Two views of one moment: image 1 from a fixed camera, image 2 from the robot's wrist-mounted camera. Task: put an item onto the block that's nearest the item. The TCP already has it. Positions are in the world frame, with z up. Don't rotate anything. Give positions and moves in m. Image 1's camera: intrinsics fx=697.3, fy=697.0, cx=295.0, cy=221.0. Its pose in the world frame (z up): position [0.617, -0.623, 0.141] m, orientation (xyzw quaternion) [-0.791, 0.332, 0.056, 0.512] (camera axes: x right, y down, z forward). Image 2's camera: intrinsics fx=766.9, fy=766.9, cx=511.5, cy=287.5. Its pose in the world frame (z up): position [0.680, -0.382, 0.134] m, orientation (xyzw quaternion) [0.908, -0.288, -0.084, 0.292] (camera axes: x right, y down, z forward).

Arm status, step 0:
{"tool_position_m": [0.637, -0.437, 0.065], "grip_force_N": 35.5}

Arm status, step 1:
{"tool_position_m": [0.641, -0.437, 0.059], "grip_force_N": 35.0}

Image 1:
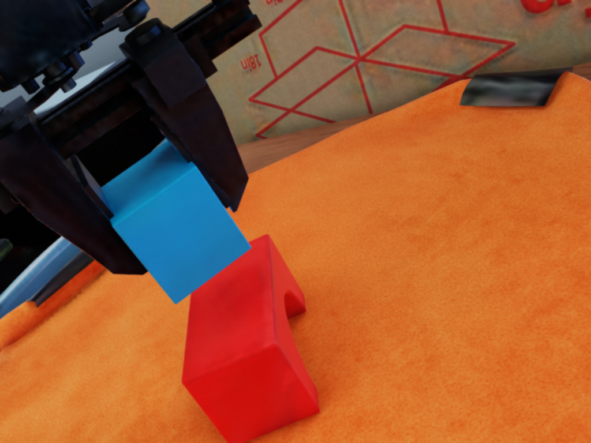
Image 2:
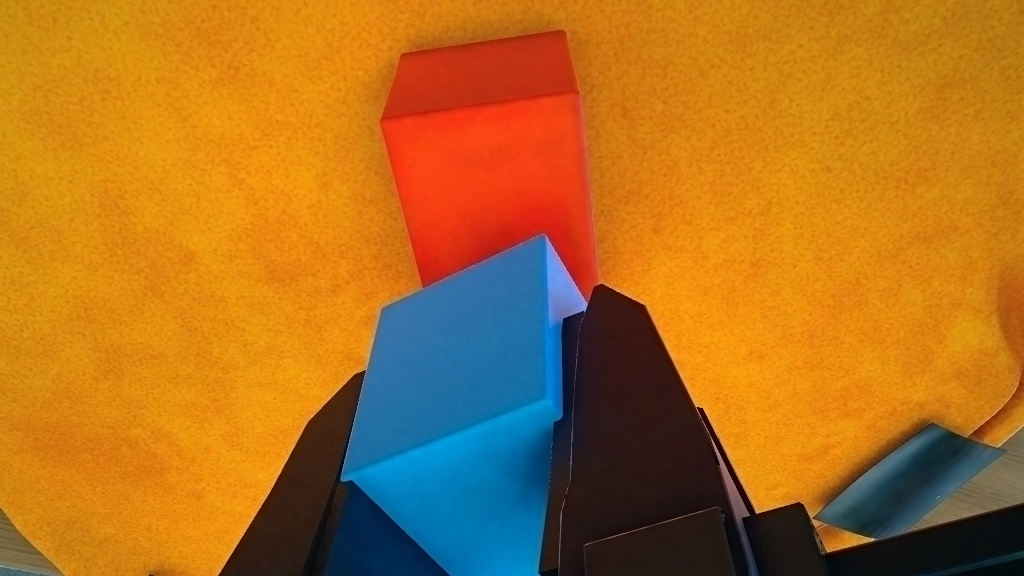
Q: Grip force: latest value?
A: 35.0 N
